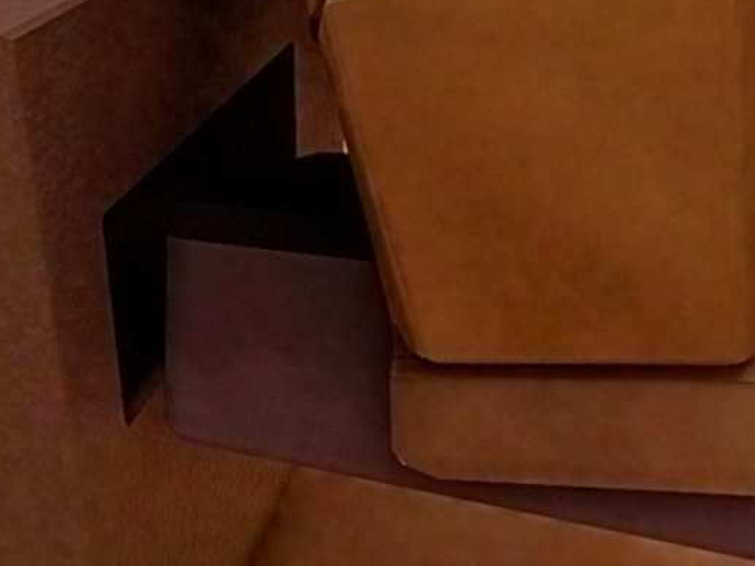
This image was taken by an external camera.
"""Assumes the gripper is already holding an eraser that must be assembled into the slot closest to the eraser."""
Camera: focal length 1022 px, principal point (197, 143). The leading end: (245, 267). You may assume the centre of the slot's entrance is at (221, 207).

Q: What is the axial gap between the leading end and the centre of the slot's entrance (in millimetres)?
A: 4.2
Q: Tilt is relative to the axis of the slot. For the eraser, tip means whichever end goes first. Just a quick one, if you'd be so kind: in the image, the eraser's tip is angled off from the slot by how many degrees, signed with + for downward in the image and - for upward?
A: +3°
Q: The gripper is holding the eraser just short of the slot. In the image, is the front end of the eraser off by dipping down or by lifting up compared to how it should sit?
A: down
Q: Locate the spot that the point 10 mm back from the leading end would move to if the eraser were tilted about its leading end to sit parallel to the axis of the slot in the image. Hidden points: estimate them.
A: (316, 279)
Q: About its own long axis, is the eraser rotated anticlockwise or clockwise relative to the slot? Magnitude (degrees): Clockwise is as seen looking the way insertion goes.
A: 18° clockwise
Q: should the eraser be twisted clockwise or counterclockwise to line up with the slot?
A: counterclockwise
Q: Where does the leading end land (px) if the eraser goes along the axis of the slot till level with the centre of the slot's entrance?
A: (217, 263)
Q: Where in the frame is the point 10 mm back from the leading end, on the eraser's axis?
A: (316, 276)
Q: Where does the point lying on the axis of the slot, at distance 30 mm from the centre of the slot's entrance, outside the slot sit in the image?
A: (442, 239)
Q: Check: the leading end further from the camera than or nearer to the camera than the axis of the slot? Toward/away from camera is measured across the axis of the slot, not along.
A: further
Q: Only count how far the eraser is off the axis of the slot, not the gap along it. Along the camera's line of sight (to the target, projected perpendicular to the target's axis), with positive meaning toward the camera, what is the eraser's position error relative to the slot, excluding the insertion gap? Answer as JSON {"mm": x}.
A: {"mm": -1.6}
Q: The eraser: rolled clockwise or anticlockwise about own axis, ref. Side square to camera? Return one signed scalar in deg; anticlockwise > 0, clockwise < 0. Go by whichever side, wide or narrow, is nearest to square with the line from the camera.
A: 14
